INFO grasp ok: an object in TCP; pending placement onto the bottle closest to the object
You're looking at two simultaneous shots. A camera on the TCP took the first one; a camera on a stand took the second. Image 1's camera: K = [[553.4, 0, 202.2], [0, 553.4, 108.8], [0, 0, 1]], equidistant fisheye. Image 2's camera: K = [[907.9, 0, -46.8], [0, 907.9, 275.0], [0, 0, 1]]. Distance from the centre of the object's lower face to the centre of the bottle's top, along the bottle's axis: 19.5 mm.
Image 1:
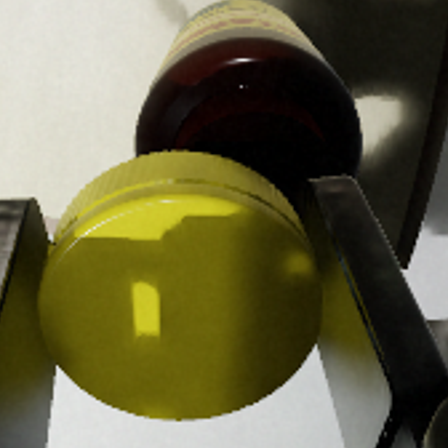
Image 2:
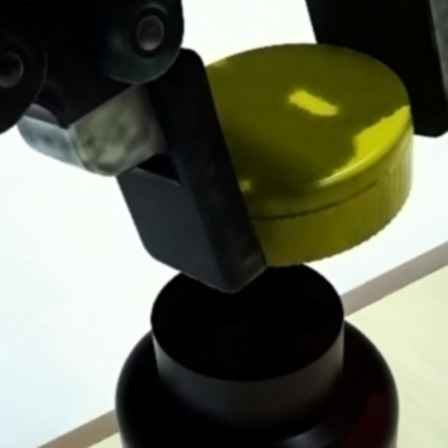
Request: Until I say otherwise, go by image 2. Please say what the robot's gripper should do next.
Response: Tilt the object's rear end 3.4° to the right and 4.4° away from the viewer, pivoting on its leading end. Move the object 6.8 mm to the left and 10.9 mm toward the viewer. Then push it straight on.
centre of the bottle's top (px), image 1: (253, 194)
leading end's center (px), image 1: (179, 270)
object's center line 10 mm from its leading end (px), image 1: (181, 308)
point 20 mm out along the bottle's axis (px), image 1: (260, 252)
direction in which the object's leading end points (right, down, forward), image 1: [-0.06, -0.27, 0.96]
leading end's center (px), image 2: (279, 181)
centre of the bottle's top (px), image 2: (243, 312)
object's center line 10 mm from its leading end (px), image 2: (273, 134)
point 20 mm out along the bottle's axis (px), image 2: (237, 223)
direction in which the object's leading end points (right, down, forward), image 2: [0.32, 0.69, 0.65]
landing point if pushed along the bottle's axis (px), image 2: (282, 269)
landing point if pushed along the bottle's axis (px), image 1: (187, 212)
